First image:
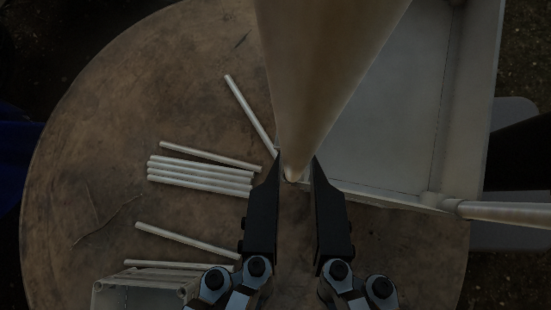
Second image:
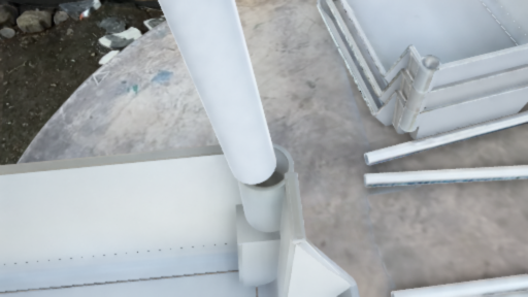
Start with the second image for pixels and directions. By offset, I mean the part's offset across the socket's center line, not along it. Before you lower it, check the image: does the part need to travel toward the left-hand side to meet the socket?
No

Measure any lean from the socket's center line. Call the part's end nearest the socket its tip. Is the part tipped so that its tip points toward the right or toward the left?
Its tip points toward the right.

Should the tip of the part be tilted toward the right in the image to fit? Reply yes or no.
no
